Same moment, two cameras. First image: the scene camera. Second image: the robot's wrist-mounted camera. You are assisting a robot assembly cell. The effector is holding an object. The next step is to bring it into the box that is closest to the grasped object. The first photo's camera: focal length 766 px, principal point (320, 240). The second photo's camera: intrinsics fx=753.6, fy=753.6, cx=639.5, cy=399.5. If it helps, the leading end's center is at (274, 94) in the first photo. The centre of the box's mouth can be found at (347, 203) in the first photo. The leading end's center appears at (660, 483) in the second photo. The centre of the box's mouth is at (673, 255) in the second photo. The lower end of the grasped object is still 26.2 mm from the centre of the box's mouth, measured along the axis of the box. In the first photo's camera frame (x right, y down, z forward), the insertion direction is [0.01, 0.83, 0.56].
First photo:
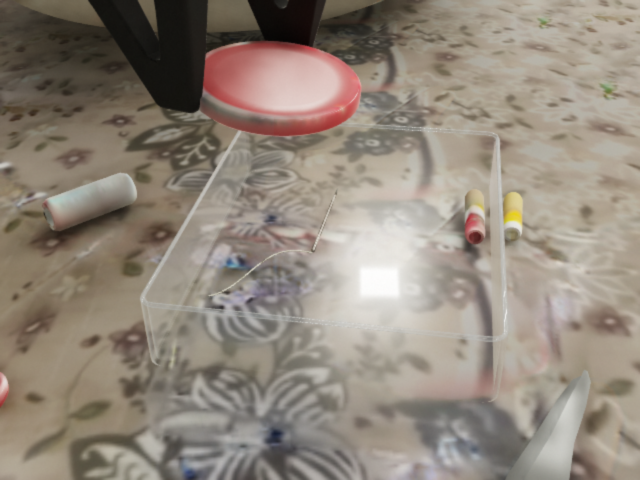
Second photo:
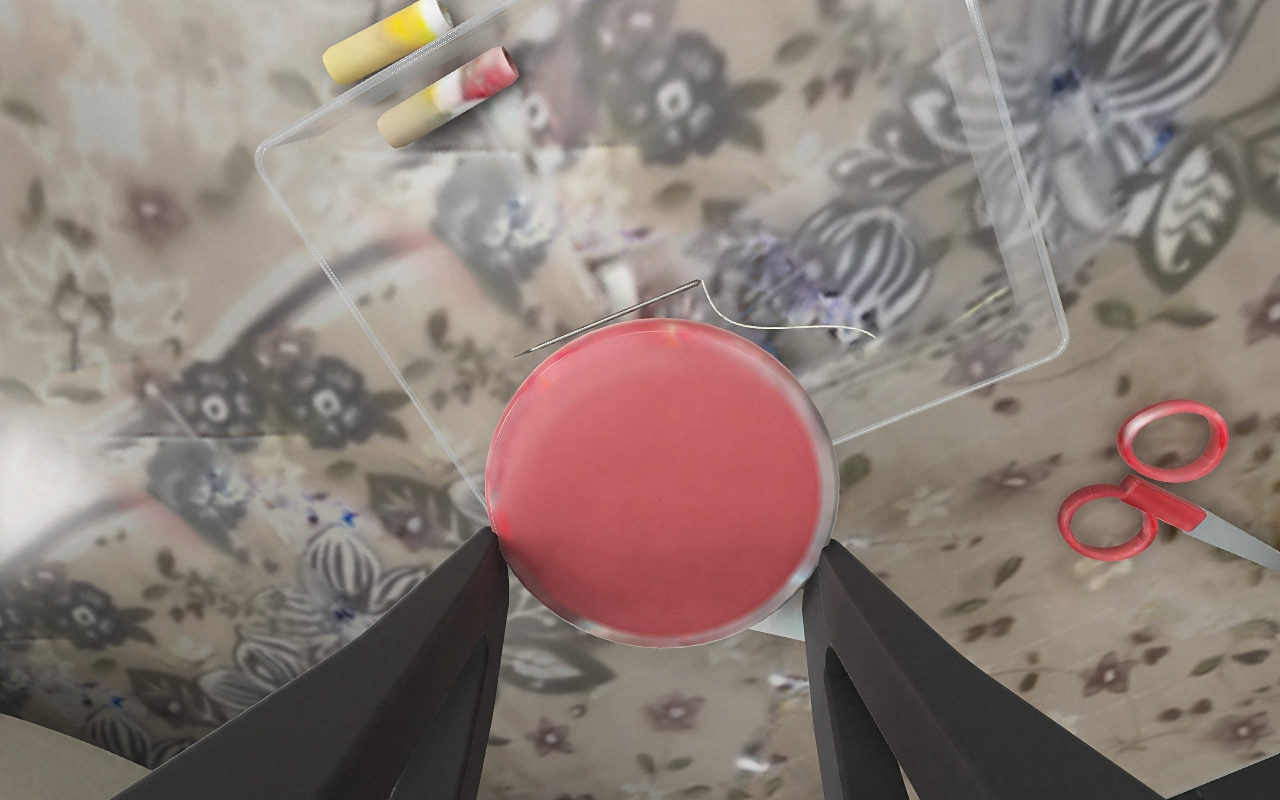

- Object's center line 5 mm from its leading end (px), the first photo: (275, 77)
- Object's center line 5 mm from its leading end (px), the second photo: (660, 499)
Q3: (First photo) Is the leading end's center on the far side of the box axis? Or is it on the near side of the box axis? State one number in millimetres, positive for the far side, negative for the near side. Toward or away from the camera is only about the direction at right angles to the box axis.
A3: +16.5
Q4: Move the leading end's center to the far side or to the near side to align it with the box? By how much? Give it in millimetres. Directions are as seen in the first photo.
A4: 16.5 mm to the near side
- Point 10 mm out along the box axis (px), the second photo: (673, 273)
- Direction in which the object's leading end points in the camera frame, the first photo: [-0.09, 0.78, 0.62]
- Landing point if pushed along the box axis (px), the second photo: (663, 403)
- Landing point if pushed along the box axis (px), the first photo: (278, 176)
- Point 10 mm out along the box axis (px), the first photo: (347, 172)
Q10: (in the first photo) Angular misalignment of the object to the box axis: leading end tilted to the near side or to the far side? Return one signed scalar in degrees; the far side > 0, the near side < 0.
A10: +5
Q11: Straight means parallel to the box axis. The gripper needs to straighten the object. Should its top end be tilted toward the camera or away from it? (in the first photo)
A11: away
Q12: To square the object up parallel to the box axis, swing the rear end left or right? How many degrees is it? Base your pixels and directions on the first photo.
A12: 6° left
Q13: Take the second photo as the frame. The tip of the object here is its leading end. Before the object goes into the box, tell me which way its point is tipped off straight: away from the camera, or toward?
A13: Away
